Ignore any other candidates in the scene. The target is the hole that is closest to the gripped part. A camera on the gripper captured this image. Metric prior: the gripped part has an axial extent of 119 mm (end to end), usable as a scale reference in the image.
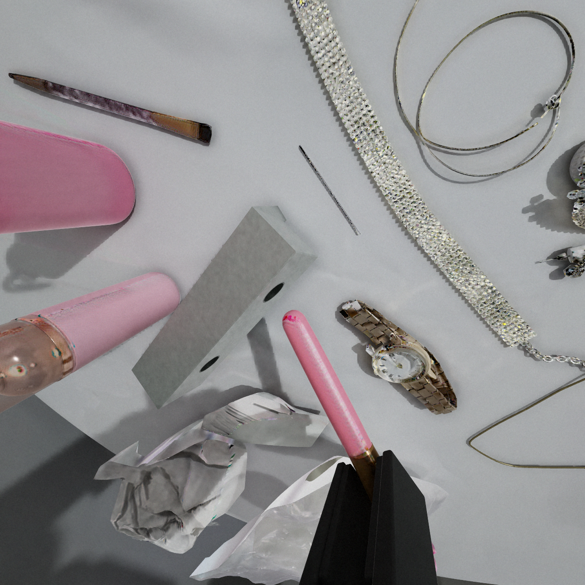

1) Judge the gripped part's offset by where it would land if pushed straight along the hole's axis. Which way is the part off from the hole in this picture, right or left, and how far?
Left, 1.0 mm
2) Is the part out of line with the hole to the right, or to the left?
left
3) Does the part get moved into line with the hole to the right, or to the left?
right
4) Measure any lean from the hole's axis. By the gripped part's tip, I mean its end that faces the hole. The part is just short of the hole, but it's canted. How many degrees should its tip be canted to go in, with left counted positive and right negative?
+14°
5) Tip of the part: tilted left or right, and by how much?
Right by 14°
